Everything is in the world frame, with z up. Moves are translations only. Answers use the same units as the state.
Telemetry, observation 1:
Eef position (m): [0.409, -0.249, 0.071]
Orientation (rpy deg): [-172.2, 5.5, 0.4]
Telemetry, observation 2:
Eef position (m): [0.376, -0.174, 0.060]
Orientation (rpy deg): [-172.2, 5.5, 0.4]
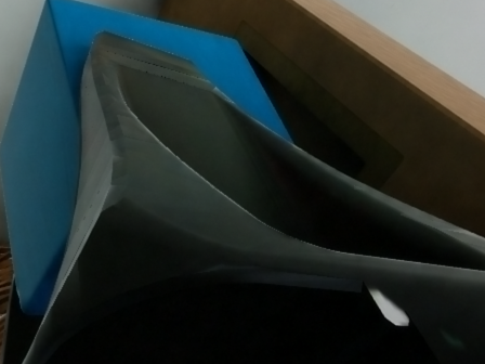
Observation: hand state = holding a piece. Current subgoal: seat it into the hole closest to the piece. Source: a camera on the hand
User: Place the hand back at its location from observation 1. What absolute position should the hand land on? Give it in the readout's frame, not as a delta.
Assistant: [0.409, -0.249, 0.071]
